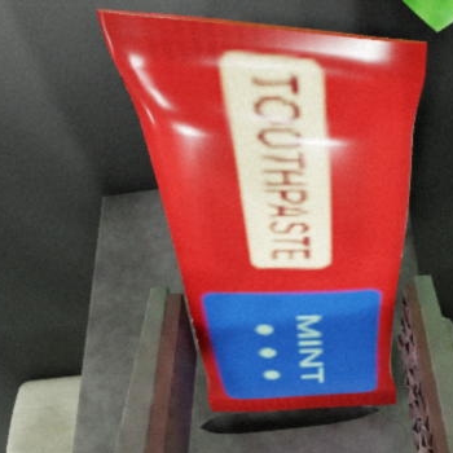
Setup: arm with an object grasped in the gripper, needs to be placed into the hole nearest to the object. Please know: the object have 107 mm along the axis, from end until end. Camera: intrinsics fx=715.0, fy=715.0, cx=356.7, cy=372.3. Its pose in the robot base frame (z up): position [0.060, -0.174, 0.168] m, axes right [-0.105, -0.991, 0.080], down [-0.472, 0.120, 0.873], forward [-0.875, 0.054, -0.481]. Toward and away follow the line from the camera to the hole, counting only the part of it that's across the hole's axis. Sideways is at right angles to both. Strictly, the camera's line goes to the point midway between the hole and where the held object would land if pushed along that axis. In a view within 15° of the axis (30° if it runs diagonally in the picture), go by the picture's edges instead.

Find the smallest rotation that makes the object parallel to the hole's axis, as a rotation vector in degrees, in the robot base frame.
[0, -4, 7]

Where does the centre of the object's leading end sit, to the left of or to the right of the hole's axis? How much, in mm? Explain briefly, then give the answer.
Leading end at (304, 407), hole at (288, 418)
Gap along the axis ≈ 5.7 mm
Pushed straight in, it lands at (308, 416)
Its miss has a component of 18.5 px to the right
Scale that way ≈ 3.75 px/mm
Offset = 18.5 / 3.75 = 4.9 mm
So: 4.9 mm right

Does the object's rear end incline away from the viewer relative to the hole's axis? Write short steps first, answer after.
If it were straight, the object would be seen about 27° from end-on
It's seen about 30° from end-on
Its rear end leans 30 - 27 = 3° away from the viewer, so its leading end points toward the viewer
So: yes

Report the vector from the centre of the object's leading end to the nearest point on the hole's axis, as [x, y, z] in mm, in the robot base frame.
[0.0, 5.3, -0.2]

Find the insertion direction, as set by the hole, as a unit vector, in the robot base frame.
[-1.00, 0.00, 0.00]

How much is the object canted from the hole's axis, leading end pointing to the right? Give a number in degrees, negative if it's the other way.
-8
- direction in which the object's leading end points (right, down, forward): [-0.01, 0.55, 0.84]
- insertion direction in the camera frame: [0.11, 0.47, 0.88]
